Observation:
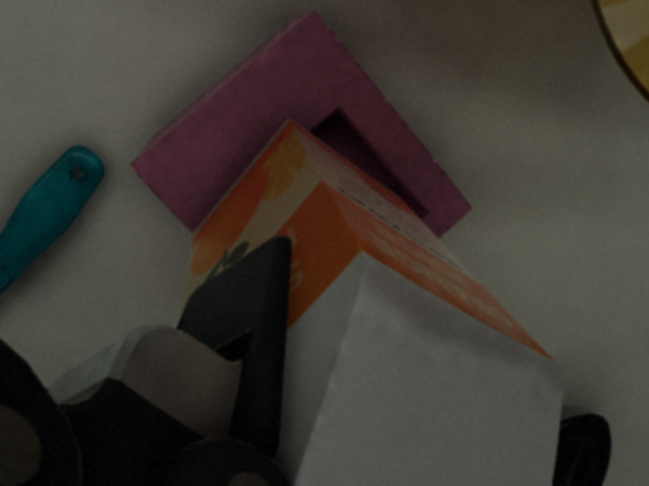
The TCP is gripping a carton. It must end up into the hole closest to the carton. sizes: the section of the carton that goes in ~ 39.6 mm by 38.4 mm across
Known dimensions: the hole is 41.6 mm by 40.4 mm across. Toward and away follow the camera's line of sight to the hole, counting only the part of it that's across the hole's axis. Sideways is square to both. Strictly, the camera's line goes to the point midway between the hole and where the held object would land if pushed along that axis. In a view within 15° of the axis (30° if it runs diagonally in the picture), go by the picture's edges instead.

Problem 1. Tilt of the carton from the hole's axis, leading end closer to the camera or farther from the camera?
Closer
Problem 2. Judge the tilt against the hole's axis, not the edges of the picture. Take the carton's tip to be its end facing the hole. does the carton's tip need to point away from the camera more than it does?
yes
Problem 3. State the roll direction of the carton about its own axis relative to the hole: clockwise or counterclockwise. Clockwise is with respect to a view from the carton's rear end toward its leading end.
Counterclockwise
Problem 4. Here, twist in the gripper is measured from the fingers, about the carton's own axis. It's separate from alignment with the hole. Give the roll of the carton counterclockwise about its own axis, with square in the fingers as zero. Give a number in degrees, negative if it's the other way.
8
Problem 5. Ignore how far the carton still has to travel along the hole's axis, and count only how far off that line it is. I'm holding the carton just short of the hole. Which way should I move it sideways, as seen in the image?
Right.
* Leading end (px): (298, 217)
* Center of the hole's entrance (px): (326, 212)
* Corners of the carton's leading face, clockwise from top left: (287, 114), (400, 198), (308, 304), (193, 232)
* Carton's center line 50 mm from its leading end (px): (338, 326)
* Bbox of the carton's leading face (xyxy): [193, 114, 400, 304]
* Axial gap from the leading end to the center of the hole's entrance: 1 mm
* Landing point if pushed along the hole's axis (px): (298, 215)
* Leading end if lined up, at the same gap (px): (327, 213)
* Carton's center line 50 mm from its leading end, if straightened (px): (335, 320)
